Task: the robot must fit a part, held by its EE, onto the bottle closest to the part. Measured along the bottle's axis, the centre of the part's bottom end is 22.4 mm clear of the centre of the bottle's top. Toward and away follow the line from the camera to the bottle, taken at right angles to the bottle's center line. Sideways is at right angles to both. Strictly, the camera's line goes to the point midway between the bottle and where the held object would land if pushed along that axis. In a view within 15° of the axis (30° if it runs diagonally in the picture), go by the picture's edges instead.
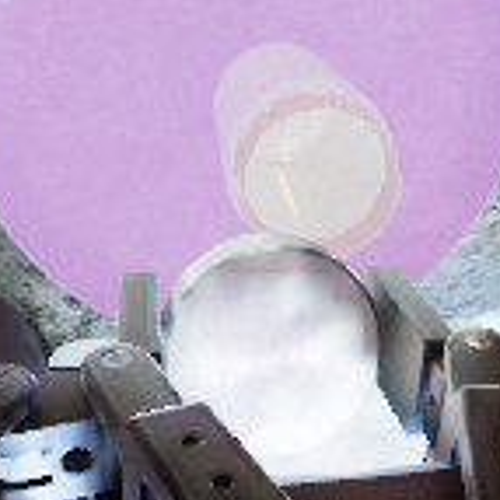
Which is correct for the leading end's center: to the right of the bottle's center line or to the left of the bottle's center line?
Left
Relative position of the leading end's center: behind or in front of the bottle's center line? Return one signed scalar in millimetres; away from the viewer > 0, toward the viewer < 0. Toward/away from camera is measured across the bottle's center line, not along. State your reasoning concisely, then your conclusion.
Leading end at [264, 335], bottle at [320, 184]
Gap along the axis ≈ 22.4 mm
Pushed straight on, it lands at [255, 290]
Its miss has a component of 80.2 px away from the viewer
Scale that way ≈ 3.99 px/mm
Offset = 80.2 / 3.99 = 20.1 mm
Answer: 20.1
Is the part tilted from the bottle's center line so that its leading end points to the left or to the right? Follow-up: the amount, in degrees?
Left, 7°
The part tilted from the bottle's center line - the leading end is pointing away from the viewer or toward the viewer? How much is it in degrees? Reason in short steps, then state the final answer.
Leading end at [264, 335]
10 mm back along its center line: [272, 350]
If it were straight, that would be at [268, 359]
The difference has a component of 6.5 px toward the viewer
At about 4.3 px/mm, that's 6.5 / 4.3 = 1.5 mm
Its rear end leans asin(1.5 / 10) = 9° that way, so its leading end points away from the viewer
Answer: Away, 9°
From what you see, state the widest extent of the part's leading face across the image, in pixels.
210 px
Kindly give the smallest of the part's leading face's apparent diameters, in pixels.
195 px
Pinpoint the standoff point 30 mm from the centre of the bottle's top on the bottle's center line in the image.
[345, 231]
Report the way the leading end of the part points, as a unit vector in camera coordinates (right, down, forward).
[0.01, -0.13, 0.99]
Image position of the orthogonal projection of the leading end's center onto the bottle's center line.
[338, 218]
